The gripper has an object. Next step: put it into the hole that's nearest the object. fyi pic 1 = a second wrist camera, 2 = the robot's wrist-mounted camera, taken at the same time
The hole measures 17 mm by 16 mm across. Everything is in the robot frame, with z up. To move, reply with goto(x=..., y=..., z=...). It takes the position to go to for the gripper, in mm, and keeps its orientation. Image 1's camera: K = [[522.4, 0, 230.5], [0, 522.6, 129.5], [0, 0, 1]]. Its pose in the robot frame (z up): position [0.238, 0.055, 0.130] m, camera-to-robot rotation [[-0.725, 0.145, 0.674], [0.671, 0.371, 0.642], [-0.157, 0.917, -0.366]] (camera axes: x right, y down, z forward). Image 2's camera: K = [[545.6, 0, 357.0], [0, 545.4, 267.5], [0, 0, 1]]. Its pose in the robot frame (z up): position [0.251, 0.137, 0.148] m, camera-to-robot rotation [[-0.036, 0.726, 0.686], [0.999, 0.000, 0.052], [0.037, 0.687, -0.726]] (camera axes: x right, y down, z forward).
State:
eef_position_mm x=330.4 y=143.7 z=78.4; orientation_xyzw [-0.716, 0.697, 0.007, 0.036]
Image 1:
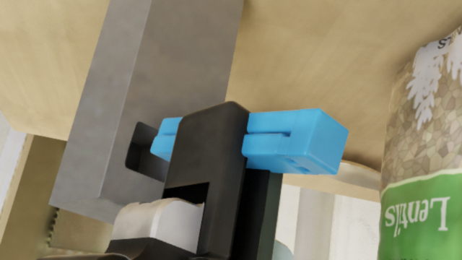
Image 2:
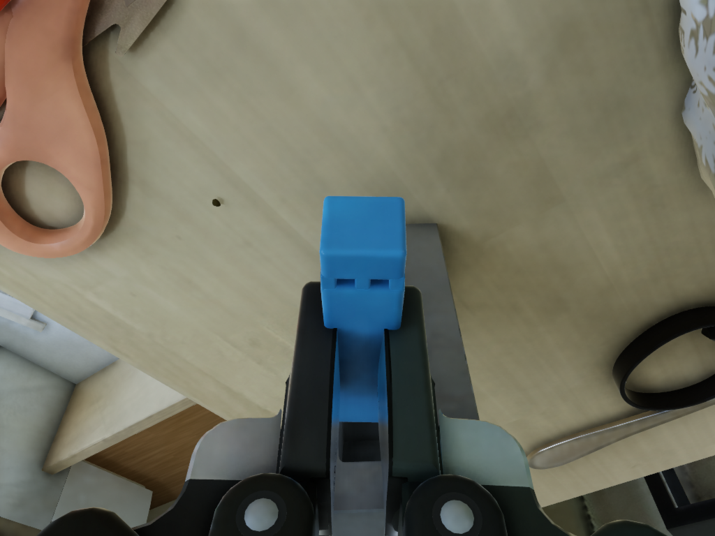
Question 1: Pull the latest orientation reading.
[-0.716, 0.697, 0.007, 0.036]

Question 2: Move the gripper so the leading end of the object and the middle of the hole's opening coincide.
goto(x=343.2, y=147.0, z=78.7)
